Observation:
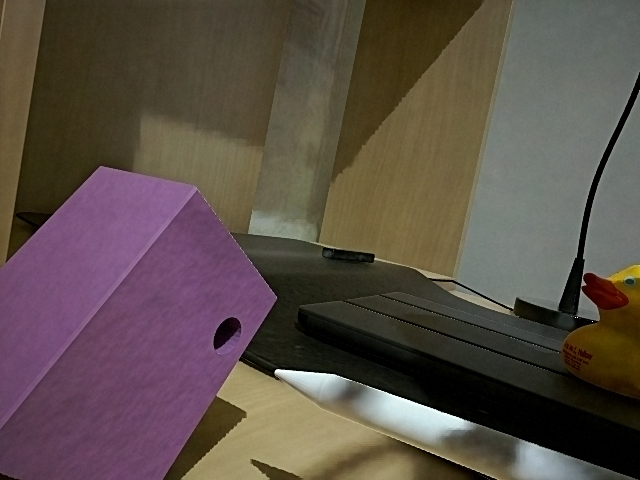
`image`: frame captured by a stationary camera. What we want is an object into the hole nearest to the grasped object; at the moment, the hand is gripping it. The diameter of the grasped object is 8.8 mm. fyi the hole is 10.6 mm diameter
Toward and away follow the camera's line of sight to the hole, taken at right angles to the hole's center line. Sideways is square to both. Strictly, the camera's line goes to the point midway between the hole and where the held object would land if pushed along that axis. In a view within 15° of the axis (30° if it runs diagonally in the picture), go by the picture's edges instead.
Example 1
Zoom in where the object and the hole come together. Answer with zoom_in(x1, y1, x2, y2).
zoom_in(190, 260, 370, 440)
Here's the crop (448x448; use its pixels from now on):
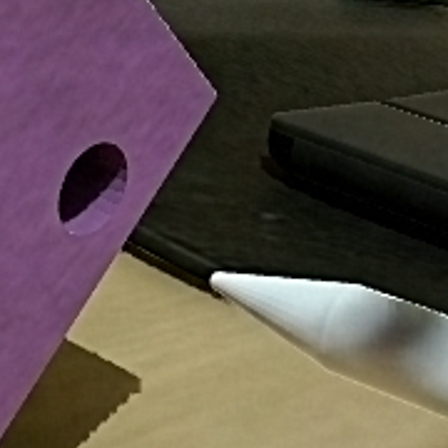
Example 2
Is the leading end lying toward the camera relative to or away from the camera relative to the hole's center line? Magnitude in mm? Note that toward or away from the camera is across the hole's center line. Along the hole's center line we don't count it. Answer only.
away, 5.6 mm
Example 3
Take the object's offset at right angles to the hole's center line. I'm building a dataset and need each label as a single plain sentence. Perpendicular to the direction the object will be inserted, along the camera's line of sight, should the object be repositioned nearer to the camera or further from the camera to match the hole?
It should be repositioned nearer to the camera.
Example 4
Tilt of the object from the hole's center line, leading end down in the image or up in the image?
down
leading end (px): (213, 279)
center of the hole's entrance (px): (94, 188)
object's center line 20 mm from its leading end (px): (371, 338)
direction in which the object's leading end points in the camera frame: [-0.83, -0.14, 0.54]
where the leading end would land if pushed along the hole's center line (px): (108, 231)
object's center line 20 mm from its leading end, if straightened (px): (368, 350)
